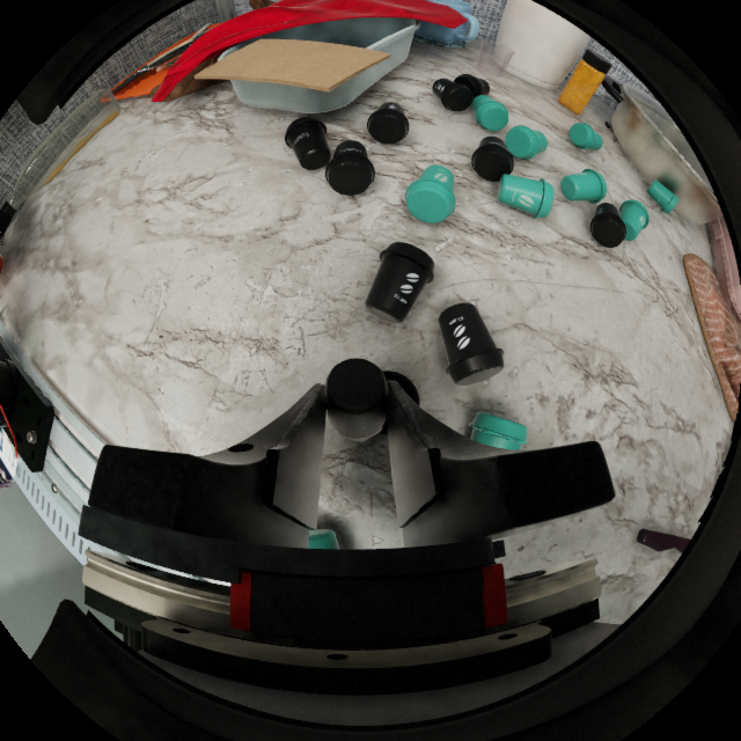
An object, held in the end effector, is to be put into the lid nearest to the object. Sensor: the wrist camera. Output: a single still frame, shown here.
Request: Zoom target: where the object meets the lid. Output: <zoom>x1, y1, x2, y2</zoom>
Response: <zoom>240, 330, 440, 530</zoom>
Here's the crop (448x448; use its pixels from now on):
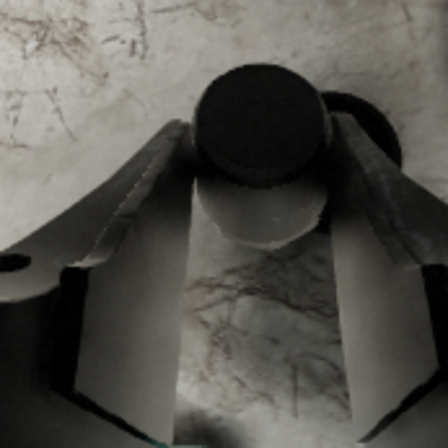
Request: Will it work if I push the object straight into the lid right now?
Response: Not yet. Swing the object's back end 16° toward the bottom of the picture, pivoting on its leading end. Shift the object 17.2 mm to the right and 6.8 mm toward the top of the picture. Then guide it straight in.
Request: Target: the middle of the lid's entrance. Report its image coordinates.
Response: (332, 162)
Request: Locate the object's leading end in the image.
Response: (263, 188)
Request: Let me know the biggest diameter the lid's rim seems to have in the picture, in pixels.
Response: 128
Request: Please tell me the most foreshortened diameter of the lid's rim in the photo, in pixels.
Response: 124
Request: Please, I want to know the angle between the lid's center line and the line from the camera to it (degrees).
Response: 7
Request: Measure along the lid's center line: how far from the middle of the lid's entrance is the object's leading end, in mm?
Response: Unclear when looking along the axis: roughly 2 to 20 mm. A side view would settle it.
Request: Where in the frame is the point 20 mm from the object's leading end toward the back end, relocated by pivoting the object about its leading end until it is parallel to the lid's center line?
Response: (264, 184)
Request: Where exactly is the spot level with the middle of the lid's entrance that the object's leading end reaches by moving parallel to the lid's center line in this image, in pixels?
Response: (263, 189)
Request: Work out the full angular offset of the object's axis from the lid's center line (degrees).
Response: 16
